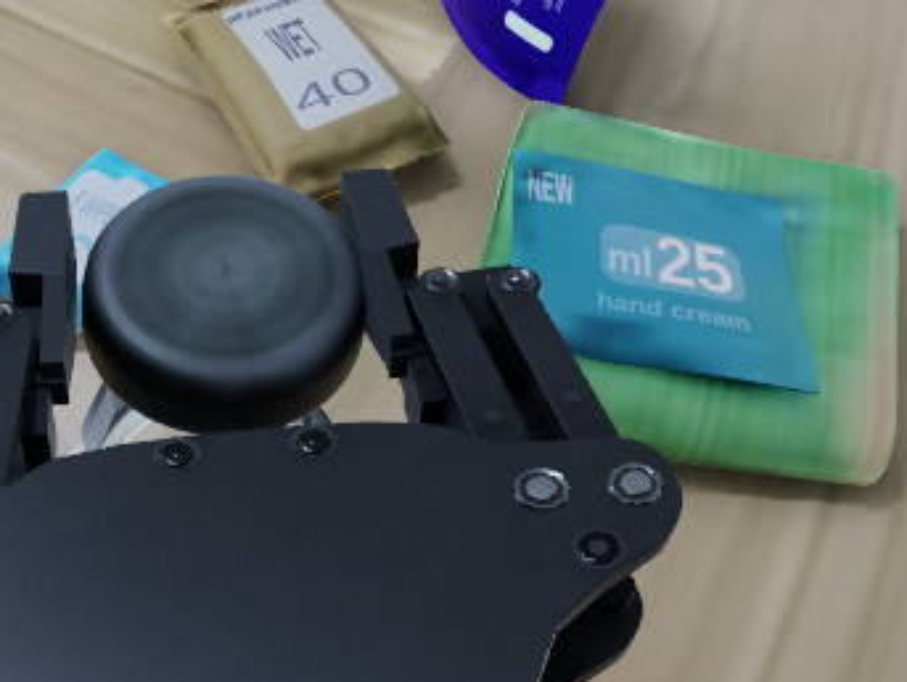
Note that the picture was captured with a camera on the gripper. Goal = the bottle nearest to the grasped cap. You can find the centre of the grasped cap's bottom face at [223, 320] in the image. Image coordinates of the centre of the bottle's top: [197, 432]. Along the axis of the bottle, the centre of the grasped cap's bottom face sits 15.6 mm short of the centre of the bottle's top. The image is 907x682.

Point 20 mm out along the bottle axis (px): [190, 364]
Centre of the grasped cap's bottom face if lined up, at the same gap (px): [191, 380]
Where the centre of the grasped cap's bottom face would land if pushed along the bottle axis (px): [226, 374]
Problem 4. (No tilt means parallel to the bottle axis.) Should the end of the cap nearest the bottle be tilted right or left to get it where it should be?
right
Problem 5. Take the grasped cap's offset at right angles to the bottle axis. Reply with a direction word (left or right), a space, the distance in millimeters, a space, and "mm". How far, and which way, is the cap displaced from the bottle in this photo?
right 5.2 mm
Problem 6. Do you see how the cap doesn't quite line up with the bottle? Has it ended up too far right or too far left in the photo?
It's ended up too far right.
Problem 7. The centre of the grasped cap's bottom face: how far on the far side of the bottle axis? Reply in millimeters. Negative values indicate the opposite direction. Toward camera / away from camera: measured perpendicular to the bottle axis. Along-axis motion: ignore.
10.3
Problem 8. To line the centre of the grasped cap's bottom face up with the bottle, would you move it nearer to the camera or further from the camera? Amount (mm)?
Nearer, 10.3 mm
